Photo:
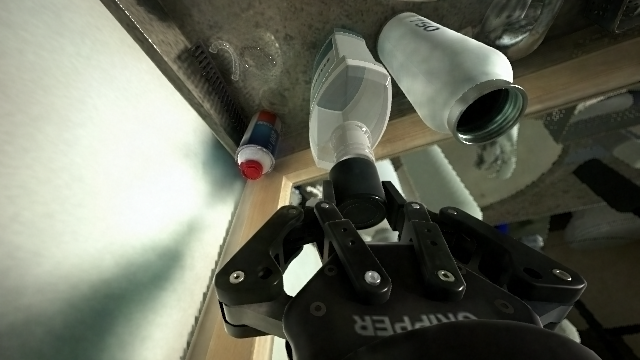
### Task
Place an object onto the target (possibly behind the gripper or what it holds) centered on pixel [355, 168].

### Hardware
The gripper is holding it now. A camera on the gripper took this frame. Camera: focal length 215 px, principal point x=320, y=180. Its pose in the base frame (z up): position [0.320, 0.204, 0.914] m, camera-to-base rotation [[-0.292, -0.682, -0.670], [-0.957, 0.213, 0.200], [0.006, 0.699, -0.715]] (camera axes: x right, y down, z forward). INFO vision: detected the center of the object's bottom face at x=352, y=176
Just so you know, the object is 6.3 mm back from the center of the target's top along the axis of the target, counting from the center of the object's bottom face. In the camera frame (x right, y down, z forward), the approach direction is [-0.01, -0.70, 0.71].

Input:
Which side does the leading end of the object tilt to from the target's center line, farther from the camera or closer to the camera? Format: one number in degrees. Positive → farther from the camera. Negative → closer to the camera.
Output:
0
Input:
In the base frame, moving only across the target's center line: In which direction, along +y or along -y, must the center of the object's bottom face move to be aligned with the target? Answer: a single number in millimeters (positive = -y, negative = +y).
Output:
3.0
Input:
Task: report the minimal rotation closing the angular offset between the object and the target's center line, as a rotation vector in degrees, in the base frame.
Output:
[0, 0, 0]
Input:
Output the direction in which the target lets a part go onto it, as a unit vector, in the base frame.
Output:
[0.00, 0.00, -1.00]
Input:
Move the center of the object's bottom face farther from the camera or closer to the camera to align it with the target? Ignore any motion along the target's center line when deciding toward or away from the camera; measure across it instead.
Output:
closer
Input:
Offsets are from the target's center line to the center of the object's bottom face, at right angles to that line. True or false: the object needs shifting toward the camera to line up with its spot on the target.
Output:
True
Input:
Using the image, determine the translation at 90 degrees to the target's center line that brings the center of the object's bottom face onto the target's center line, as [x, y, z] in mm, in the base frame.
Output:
[1.9, -3.0, 0.0]
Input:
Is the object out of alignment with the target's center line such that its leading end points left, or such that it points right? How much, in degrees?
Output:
0°
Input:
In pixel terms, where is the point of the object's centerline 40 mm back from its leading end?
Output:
x=359, y=214
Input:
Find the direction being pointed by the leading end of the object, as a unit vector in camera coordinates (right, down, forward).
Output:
[-0.01, -0.69, 0.72]
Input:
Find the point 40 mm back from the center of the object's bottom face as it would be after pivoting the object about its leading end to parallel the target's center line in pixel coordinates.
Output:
x=359, y=214
